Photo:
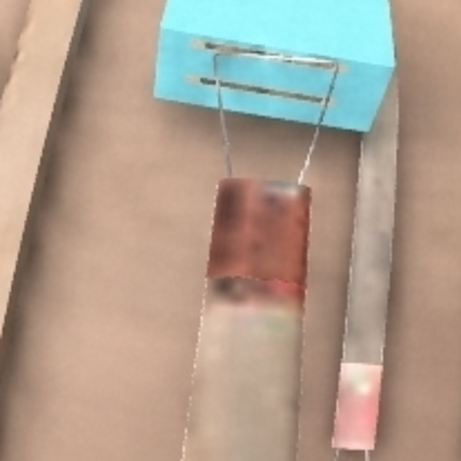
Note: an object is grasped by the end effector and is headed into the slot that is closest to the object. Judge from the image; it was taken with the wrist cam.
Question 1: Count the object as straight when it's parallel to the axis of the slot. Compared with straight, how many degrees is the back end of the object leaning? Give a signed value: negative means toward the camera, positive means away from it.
+9°
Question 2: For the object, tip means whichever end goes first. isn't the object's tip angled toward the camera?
yes
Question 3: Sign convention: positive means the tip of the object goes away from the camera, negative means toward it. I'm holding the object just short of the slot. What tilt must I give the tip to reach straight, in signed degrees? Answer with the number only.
9
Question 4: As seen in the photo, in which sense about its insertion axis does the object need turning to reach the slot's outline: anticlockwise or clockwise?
clockwise
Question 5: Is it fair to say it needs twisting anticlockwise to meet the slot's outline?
No
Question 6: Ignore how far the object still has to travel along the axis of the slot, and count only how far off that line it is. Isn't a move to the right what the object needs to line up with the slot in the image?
No
